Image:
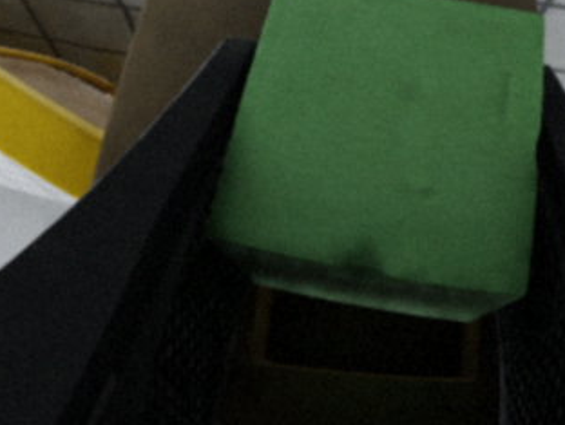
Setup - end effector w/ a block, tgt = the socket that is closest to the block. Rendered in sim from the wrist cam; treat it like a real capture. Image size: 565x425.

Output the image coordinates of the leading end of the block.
(381, 200)
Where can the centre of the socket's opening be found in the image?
(372, 263)
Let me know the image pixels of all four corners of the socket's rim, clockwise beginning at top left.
(278, 148), (483, 163), (476, 381), (247, 363)
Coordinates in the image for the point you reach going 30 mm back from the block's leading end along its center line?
(392, 125)
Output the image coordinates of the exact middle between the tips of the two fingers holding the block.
(391, 108)
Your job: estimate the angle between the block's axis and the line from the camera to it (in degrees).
17°
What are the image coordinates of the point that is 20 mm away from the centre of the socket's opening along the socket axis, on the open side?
(375, 238)
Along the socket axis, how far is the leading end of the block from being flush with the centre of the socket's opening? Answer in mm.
Unclear from nearly end-on: about 0 to 8 mm. A side view would settle it.
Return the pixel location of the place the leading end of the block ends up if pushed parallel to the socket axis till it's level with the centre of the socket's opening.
(381, 200)
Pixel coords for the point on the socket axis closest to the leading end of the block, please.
(372, 263)
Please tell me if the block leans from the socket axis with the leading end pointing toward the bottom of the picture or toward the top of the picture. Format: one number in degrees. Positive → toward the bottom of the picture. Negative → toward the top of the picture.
1
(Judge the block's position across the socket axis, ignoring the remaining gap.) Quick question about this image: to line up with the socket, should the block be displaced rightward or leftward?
It should be displaced leftward.
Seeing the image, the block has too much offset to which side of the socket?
The right
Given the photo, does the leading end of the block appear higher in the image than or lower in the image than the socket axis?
Higher
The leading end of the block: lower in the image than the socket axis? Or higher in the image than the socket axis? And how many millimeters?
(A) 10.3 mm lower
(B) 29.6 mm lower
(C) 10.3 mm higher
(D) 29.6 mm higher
C
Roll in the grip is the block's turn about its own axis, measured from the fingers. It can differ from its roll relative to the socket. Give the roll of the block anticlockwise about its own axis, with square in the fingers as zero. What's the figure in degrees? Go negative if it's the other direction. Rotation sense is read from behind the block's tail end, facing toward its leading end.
-5
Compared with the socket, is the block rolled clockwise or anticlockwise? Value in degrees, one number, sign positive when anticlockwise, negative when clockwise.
-6
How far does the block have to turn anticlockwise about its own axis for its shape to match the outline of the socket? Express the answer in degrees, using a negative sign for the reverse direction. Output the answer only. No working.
6
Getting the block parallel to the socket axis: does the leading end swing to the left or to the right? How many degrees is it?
Right, 1°
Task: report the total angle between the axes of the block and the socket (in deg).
1°
